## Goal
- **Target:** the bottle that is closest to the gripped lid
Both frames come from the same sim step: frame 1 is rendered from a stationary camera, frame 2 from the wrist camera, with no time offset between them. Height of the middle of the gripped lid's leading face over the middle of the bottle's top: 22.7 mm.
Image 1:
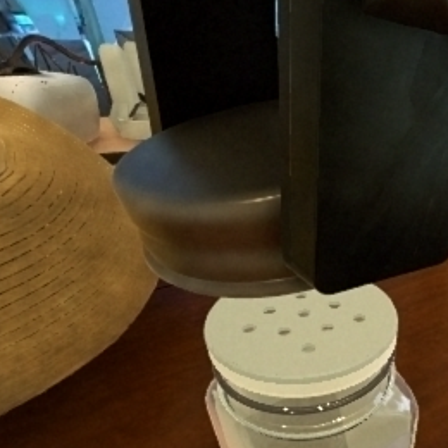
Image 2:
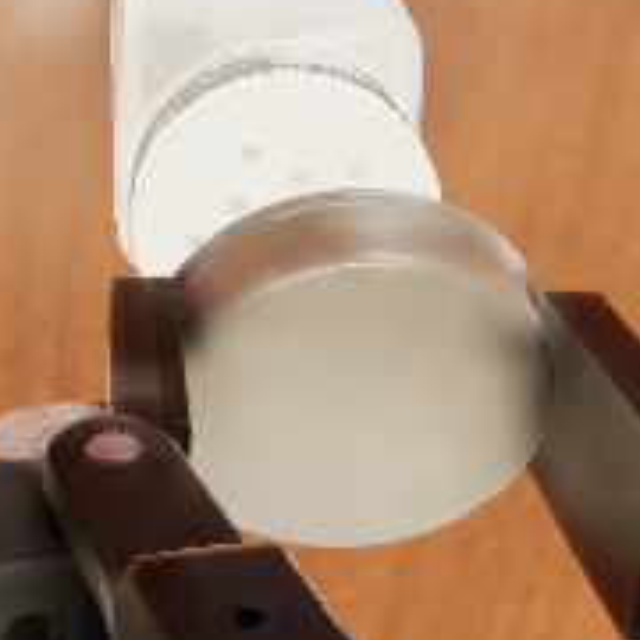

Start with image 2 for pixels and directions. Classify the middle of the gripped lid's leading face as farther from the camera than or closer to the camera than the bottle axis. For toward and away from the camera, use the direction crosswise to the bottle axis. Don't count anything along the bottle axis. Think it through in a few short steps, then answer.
Image 2: leading end at [340, 343], bottle at [287, 230]
Image 1: leading end at [288, 214], bottle at [303, 313]
Let g be the gap along the axis, d the offset away from image 2's camera, and s the offset to the right in image 2
s ≈ 2.5 mm
In image 2 it looks 14.1 mm out along the axis: 0.46 g + 0.89 d - 0.01 s = 14.1
In image 1 it looks 16.2 mm out along the axis: 0.83 g - 0.4 d - 0.38 s = 16.2
Solving: g = 22.7 mm, d = 4.2 mm
So: Farther

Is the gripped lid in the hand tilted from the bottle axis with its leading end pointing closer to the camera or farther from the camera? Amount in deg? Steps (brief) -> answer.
Leading end at [340, 343]
10 mm back along its center line: [353, 403]
If it were straight, that would be at [354, 391]
The difference has a component of 12.7 px farther from the camera
At about 7.72 px/mm, that's 12.7 / 7.72 = 1.6 mm
Its back end leans asin(1.6 / 10) = 9° that way, so its leading end points closer to the camera
So: Closer, 9°

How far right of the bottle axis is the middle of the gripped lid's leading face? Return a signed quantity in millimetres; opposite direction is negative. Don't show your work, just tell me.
2.5
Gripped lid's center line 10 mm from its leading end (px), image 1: [271, 149]
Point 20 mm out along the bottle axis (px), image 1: [295, 219]
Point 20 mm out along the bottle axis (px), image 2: [307, 307]
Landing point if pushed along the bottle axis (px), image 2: [314, 252]
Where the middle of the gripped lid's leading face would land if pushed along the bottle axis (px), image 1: [299, 326]
